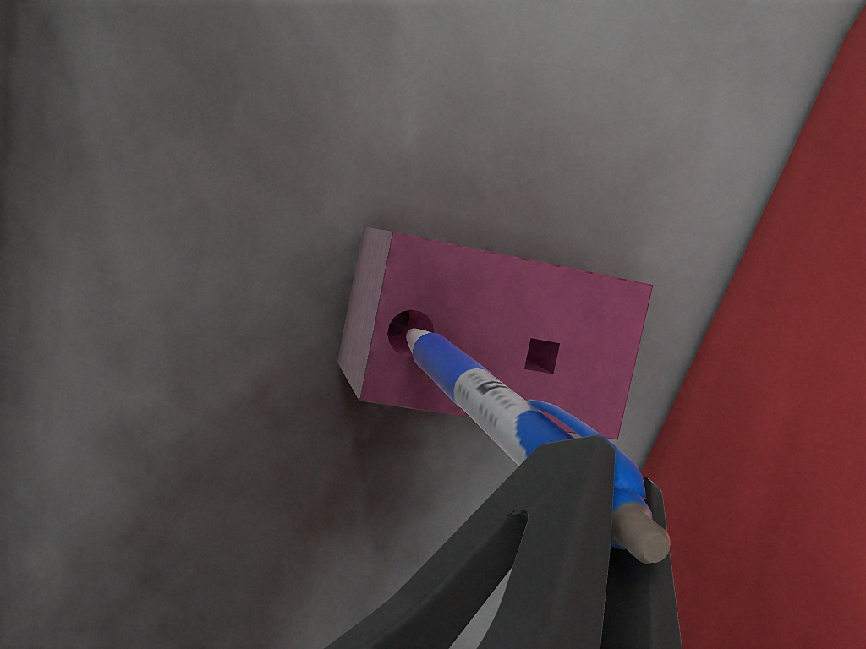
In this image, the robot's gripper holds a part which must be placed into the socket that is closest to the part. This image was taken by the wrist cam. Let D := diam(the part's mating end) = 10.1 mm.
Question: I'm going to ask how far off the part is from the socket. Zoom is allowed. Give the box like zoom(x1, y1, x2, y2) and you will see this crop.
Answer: zoom(380, 280, 480, 380)
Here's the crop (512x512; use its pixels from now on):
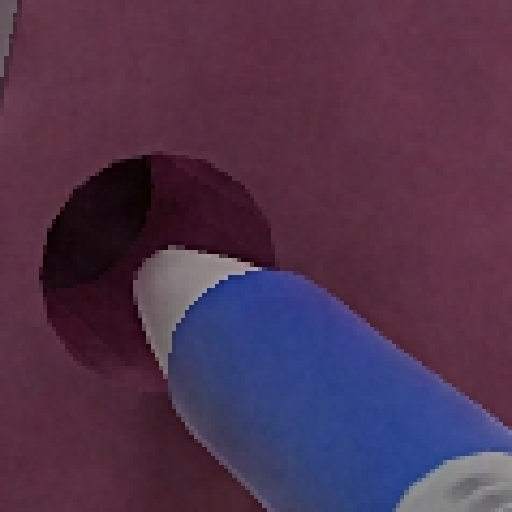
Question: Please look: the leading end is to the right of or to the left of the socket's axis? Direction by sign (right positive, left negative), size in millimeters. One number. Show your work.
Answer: Leading end at (170, 284), socket at (159, 272)
Gap along the axis ≈ 3.5 mm
Pushed straight in, it lands at (158, 275)
Its miss has a component of 0.7 px left
Scale that way ≈ 17.02 px/mm
Offset = 0.7 / 17.02 = 0.0 mm
So: 0.0
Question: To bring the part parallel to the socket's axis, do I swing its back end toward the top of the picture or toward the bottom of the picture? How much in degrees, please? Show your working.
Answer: Leading end at (170, 284)
50 mm back along its center line: (419, 498)
If it were straight, that would be at (385, 452)
The difference has a component of 47.8 px toward the bottom of the picture
At about 21.68 px/mm, that's 47.8 / 21.68 = 2.2 mm
Its back end leans asin(2.2 / 50) = 3° that way, so its leading end points toward the top of the picture
So: 3 deg up
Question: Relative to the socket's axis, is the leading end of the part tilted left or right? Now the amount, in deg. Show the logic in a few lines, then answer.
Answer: Leading end at (170, 284)
50 mm back along its center line: (419, 498)
If it were straight, that would be at (385, 452)
The difference has a component of 35.1 px right
At about 21.43 px/mm, that's 35.1 / 21.43 = 1.6 mm
Its back end leans asin(1.6 / 50) = 2° that way, so its leading end points left
So: 2 deg left
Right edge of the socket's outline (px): (278, 268)
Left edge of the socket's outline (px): (38, 276)
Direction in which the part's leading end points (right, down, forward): [-0.25, -0.18, 0.95]
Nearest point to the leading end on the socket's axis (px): (170, 281)
